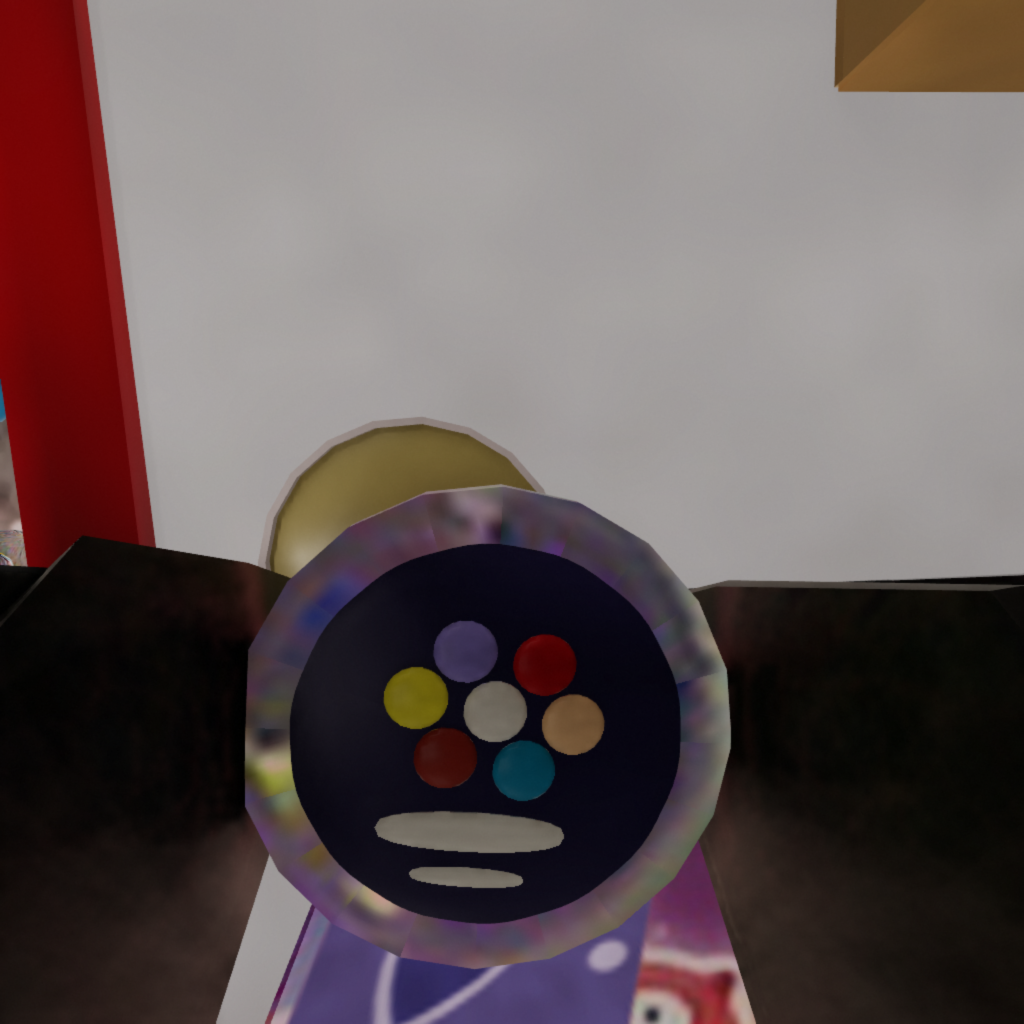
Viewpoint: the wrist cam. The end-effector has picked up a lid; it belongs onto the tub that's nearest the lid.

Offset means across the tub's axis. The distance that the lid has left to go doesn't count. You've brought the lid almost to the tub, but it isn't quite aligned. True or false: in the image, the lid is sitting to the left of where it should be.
False
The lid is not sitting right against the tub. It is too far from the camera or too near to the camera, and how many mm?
Too far from the camera, by 7.7 mm.
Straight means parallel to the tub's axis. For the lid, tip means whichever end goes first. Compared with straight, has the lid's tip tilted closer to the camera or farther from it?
Farther from the camera.
